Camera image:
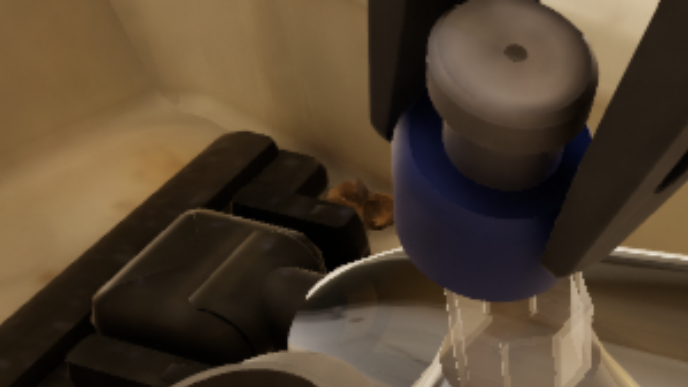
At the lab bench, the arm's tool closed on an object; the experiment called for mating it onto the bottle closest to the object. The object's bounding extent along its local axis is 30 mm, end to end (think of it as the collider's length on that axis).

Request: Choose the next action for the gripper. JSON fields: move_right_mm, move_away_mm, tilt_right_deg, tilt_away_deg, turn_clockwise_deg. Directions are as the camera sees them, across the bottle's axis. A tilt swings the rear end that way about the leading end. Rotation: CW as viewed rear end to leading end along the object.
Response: {"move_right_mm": 2.8, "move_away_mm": -7.4, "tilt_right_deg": -8, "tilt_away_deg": 19, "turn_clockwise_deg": 0}
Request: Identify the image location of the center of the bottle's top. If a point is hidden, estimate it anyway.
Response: [518, 296]
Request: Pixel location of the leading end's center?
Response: [492, 218]
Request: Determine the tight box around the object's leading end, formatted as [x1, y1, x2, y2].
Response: [394, 142, 585, 302]
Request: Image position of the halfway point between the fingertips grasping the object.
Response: [487, 200]
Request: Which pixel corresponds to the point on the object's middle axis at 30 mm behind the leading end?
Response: [516, 53]
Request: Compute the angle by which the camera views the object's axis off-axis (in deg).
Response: 35°
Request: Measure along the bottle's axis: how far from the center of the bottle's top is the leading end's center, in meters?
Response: 0.0079 m
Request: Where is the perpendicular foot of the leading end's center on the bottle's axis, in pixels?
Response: [515, 251]
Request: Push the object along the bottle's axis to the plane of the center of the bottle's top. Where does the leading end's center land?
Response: [495, 263]
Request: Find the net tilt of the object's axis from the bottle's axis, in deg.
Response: 20°
